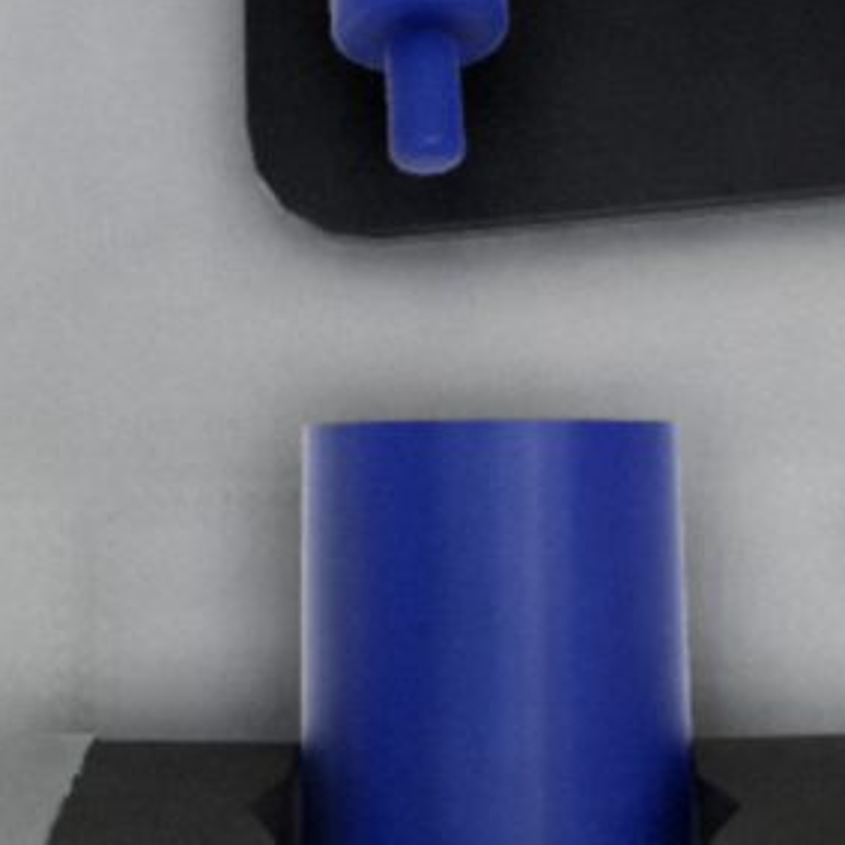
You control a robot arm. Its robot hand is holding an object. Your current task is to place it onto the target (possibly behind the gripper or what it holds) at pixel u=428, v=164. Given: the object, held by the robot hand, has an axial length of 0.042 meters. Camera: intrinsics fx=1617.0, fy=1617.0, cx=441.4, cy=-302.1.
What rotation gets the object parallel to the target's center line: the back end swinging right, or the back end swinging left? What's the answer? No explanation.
Right
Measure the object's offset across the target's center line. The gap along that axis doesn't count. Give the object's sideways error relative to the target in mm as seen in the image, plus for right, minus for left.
+2 mm
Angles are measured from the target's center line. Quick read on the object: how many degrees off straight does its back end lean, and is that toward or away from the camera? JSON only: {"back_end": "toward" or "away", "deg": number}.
{"back_end": "away", "deg": 11.8}
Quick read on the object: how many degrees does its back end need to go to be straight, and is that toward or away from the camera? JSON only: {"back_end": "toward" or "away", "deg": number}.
{"back_end": "toward", "deg": 11.8}
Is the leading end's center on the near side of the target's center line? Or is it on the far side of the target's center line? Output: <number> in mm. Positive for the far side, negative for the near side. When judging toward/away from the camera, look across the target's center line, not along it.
-4
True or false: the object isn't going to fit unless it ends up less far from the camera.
False
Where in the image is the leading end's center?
(490, 425)
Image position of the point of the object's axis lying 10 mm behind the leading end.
(494, 652)
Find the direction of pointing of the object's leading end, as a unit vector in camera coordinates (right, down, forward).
[-0.01, -0.90, 0.43]
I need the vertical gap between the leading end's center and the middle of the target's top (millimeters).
15
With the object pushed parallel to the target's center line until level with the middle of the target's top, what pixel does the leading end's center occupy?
(463, 136)
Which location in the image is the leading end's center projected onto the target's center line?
(449, 447)
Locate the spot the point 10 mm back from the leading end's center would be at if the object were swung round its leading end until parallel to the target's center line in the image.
(510, 650)
